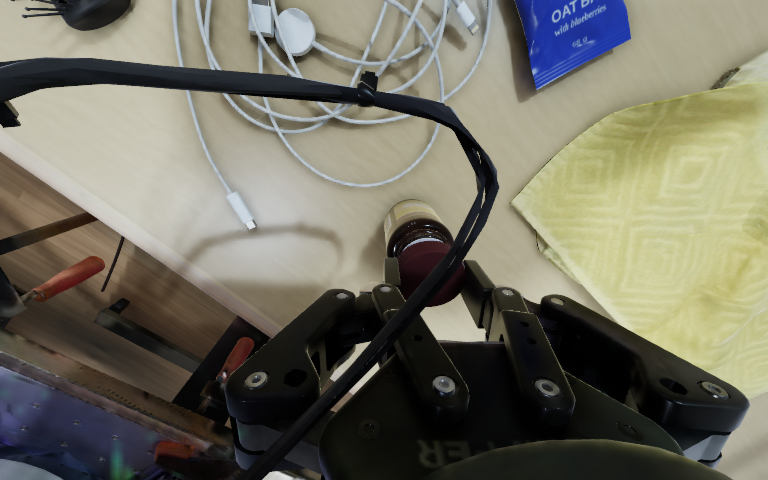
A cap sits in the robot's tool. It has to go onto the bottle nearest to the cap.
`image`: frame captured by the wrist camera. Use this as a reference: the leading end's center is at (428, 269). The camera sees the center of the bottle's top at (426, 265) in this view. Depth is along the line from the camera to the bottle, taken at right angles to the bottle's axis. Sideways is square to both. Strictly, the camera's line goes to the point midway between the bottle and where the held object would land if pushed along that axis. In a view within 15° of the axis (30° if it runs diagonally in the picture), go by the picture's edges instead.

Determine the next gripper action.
Swing the cap's tail end 6 degrees right and 10 degrees closer to the camera, pivoting on its leading end. Then push it straight on.
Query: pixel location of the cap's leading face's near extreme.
(416, 242)
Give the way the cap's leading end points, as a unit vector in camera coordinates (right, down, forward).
[0.00, -0.53, 0.85]
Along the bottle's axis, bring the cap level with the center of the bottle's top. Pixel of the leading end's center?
(426, 265)
